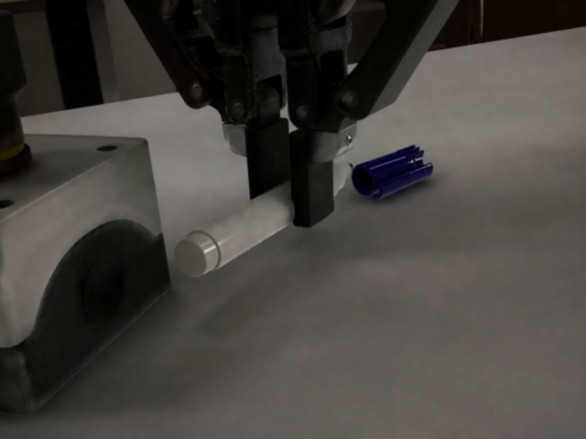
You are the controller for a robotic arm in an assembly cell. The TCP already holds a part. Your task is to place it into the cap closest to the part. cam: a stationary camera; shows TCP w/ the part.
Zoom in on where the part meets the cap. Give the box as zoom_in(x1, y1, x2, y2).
zoom_in(260, 90, 380, 210)
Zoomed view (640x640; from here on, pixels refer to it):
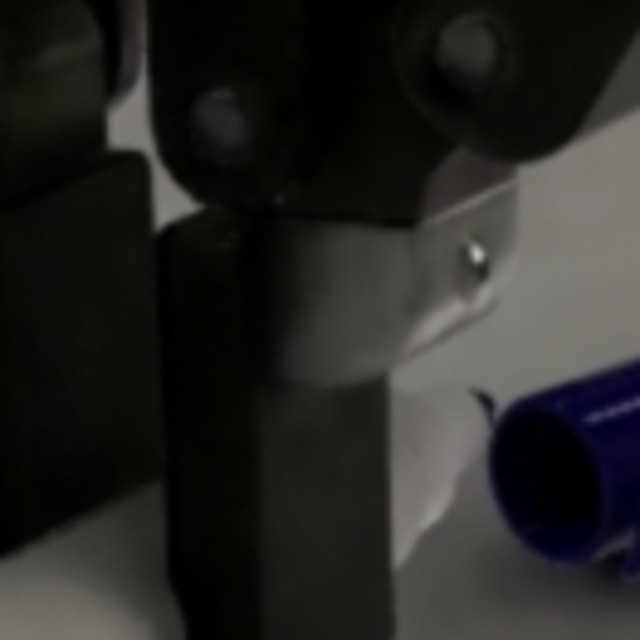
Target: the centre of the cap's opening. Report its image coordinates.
(547, 482)
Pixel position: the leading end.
(488, 404)
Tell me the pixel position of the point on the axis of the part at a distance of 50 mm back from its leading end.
(208, 563)
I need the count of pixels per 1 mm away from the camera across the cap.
7.7
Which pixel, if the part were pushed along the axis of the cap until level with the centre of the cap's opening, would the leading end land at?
(538, 386)
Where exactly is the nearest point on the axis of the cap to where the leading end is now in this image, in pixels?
(497, 500)
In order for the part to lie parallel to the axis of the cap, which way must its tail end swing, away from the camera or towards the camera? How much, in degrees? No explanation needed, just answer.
Away, 21°
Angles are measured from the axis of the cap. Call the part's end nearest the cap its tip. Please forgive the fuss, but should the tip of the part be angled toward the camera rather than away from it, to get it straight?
Yes
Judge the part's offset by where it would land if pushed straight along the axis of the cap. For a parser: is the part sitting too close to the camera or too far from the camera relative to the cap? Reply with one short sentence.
It is too close to the camera.
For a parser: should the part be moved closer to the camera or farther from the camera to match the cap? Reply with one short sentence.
It should be moved farther from the camera.
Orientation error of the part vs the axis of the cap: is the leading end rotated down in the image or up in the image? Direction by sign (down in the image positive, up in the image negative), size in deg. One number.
-5
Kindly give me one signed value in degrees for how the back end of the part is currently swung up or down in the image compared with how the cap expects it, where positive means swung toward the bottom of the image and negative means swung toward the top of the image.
+5°
